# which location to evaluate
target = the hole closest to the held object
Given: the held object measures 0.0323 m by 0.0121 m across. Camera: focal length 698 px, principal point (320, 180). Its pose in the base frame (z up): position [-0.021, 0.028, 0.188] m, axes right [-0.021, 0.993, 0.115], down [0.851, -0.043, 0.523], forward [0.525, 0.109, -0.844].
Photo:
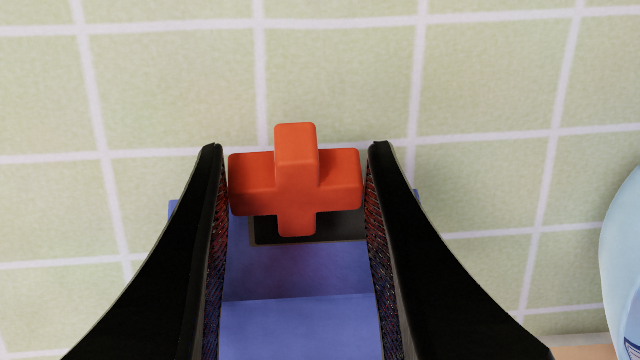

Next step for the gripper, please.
Swing the held object's back end 8 degrees farther from the camera, pivoting on its leading end. Move the held object 5.5 mm right. Then slide it straight in.

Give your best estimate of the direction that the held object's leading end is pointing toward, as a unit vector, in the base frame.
[0.92, 0.04, -0.40]

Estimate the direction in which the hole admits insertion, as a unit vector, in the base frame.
[0.96, 0.00, -0.27]

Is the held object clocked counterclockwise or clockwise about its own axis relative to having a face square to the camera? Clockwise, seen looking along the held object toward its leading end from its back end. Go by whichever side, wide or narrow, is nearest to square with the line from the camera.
Counterclockwise

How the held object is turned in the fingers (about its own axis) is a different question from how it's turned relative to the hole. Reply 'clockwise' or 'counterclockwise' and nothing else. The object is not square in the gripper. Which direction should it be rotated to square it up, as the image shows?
clockwise

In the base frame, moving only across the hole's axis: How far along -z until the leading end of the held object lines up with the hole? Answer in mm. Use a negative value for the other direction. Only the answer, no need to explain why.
-0.7
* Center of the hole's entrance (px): (316, 222)
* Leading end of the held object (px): (295, 218)
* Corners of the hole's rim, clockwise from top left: (252, 206), (373, 201), (381, 238), (254, 245)
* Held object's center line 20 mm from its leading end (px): (296, 174)
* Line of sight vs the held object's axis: 32 degrees
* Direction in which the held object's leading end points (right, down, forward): [-0.03, 0.57, 0.82]
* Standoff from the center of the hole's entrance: 1.4 mm
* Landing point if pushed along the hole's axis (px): (295, 221)
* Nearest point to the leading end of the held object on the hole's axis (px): (316, 219)
